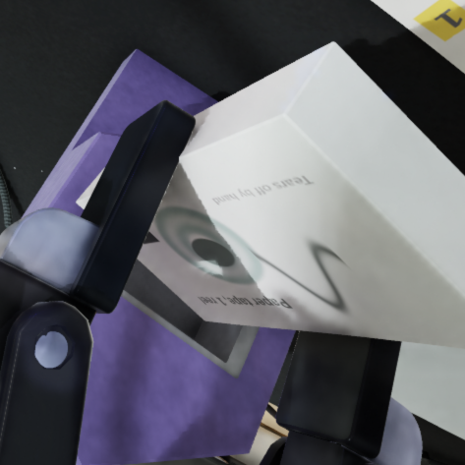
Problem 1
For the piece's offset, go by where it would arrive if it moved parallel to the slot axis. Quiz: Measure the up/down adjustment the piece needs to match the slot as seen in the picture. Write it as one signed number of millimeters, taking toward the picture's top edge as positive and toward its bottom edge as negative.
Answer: -13.1 mm
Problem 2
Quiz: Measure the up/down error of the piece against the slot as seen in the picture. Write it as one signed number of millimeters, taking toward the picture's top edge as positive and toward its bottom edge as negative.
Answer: +13.1 mm
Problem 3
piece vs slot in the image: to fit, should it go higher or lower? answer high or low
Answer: low
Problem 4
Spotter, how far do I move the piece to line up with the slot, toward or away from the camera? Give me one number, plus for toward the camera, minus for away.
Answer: -7.5 mm
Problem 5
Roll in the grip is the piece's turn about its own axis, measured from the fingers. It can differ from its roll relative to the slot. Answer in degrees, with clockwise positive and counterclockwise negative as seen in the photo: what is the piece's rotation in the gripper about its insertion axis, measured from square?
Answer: +12°
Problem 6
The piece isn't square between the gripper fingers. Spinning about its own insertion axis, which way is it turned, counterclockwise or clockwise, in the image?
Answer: clockwise
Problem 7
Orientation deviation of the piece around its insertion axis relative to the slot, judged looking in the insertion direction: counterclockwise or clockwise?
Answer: clockwise
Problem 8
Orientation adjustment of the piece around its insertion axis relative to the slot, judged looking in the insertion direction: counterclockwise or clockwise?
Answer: counterclockwise
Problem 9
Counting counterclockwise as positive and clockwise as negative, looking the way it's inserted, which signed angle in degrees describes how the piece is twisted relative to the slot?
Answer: -6°
